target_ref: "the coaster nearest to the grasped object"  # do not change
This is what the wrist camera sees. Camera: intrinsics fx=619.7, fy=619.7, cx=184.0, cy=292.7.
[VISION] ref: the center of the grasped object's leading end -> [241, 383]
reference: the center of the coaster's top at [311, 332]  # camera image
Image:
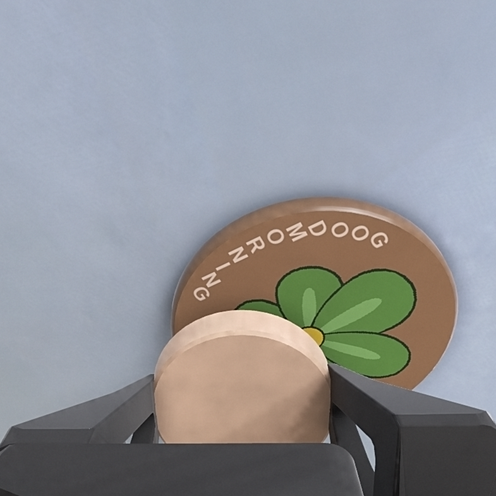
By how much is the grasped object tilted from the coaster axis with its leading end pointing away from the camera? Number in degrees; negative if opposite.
8

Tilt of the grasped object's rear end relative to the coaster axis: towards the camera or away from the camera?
Towards

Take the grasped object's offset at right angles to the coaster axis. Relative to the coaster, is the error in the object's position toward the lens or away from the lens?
Away from the lens

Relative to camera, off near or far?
Far
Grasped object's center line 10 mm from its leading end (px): [241, 403]
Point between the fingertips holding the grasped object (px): [241, 386]
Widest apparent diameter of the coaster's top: 288 px
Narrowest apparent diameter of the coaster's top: 217 px
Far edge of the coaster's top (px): [318, 428]
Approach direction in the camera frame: [0.04, -0.59, 0.81]
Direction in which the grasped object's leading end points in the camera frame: [0.07, -0.47, 0.88]
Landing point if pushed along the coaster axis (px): [239, 342]
